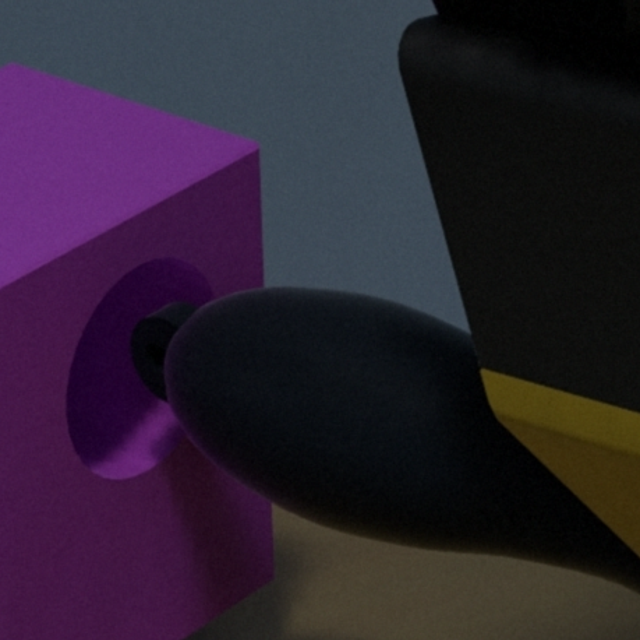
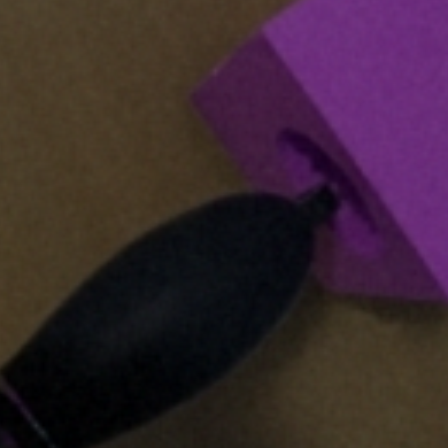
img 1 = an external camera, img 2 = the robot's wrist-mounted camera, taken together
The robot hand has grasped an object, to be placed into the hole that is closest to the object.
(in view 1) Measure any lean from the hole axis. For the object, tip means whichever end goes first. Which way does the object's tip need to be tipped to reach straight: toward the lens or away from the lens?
Toward the lens, by 2.0°.

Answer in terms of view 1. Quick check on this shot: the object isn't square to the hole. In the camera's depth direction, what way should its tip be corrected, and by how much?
Toward the camera, 2.0°

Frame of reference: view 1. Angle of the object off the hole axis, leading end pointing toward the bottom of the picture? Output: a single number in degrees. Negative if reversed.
1.6

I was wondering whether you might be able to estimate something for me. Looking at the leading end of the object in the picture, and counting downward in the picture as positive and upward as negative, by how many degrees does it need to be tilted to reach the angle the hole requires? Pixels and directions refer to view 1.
-1.6°

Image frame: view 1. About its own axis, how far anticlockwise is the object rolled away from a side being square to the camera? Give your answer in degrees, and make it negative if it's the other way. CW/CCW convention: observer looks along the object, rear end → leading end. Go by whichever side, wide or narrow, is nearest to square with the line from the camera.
34.8

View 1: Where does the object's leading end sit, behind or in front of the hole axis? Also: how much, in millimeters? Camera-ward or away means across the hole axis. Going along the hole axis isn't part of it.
3 mm in front
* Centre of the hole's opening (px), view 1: (144, 368)
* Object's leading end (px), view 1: (143, 341)
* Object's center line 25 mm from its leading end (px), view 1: (294, 392)
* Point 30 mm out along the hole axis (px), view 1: (328, 439)
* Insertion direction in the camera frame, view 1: [-0.75, -0.30, 0.59]
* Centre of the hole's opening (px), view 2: (328, 194)
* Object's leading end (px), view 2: (331, 192)
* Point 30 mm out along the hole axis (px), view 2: (198, 294)
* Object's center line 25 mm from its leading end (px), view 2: (222, 276)
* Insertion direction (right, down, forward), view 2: [0.80, -0.58, 0.16]
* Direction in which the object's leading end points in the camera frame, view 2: [0.80, -0.57, 0.20]
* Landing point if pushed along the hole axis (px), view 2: (334, 189)
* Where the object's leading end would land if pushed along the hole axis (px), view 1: (139, 340)

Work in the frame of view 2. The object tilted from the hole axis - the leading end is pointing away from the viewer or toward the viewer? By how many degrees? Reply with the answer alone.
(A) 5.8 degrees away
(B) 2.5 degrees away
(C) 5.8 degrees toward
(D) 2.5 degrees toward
B
